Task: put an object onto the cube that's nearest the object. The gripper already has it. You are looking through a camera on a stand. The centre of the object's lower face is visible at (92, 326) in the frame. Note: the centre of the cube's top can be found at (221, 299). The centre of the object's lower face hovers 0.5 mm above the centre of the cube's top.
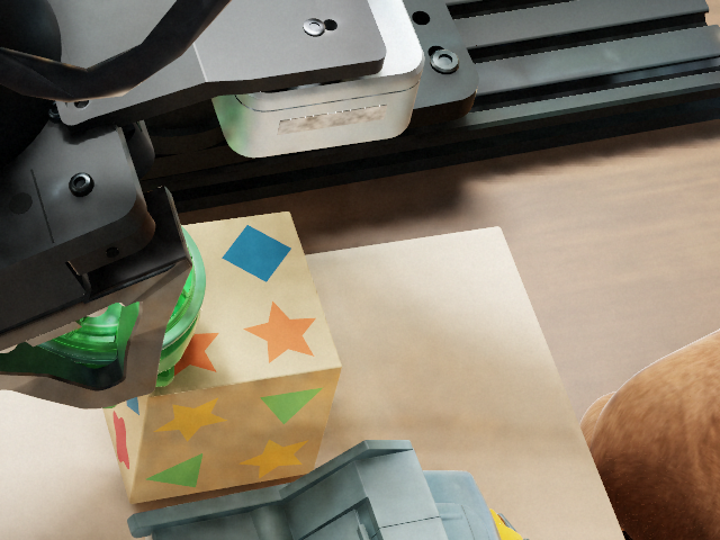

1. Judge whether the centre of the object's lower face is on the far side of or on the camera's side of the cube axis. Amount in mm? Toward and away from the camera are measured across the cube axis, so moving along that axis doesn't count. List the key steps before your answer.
Leading end at (92, 326), cube at (221, 299)
Gap along the axis ≈ 0.5 mm
Pushed straight on, it lands at (92, 327)
Its miss has a component of 49.1 px towards the camera
Scale that way ≈ 3.3 px/mm
Offset = 49.1 / 3.3 = 14.9 mm
So: camera's side, 14.9 mm

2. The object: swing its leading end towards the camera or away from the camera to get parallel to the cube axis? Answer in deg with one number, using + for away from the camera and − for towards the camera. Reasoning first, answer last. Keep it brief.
If it were straight, the object would be seen about 36° from end-on
It's seen about 36° from end-on
Its back end leans 36 - 36 = 0°
So: 0

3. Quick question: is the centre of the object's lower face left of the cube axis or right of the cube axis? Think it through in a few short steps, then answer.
Leading end at (92, 326), cube at (221, 299)
Gap along the axis ≈ 0.5 mm
Pushed straight on, it lands at (92, 327)
Its miss has a component of 122.4 px left
Scale that way ≈ 4.08 px/mm
Offset = 122.4 / 4.08 = 30.0 mm
So: left

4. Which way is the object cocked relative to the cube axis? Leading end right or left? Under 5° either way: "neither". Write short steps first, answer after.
Leading end at (92, 326)
10 mm back along its center line: (95, 301)
If it were straight, that would be at (96, 302)
The difference has a component of 0.7 px left
At about 4.17 px/mm, that's 0.7 / 4.17 = 0.2 mm
Its back end leans asin(0.2 / 10) = 1° that way, so its leading end points right
So: neither

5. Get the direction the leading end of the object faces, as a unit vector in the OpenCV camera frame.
[-0.14, 0.61, 0.78]
